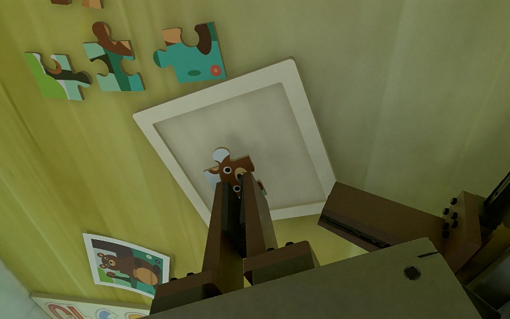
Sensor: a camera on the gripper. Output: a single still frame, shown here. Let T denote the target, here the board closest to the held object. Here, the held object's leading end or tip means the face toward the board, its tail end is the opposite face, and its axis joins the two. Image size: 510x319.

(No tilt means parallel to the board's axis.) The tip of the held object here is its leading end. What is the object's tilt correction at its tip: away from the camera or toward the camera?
The tip needs 12° toward the camera.

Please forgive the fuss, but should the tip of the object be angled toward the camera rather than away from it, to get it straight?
Yes

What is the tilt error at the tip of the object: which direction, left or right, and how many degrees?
Left, 8°

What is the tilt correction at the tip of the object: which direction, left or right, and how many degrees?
Right, 8°

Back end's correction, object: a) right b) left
b
